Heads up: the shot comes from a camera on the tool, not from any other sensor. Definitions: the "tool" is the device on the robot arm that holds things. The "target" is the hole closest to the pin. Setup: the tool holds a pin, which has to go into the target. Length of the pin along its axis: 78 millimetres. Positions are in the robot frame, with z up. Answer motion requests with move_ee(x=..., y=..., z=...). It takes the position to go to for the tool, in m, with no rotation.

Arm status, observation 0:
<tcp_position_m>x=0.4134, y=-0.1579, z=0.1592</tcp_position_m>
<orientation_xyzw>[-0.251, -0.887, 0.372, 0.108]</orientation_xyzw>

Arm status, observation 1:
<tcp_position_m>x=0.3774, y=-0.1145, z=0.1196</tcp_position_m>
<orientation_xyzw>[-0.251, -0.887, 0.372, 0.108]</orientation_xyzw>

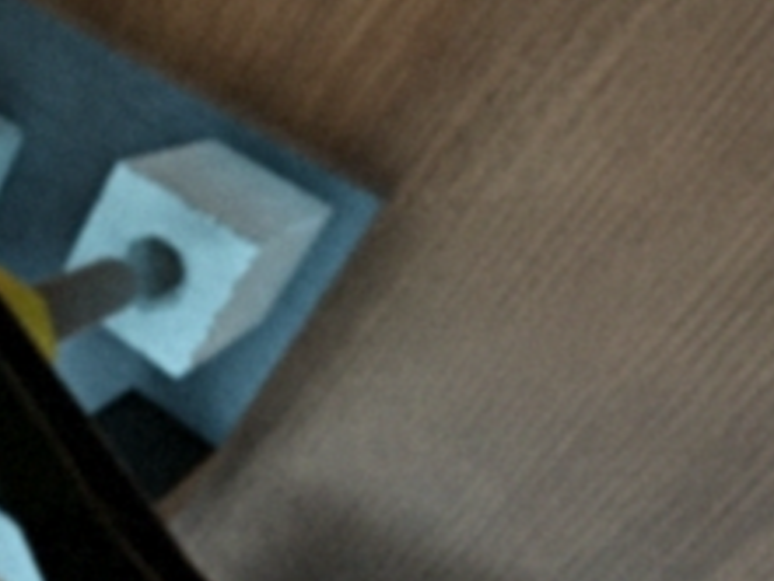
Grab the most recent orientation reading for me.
[-0.251, -0.887, 0.372, 0.108]

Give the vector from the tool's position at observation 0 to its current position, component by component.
x=-0.0360, y=0.0434, z=-0.0396

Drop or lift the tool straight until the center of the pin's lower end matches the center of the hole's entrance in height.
move_ee(x=0.3774, y=-0.1145, z=0.1085)
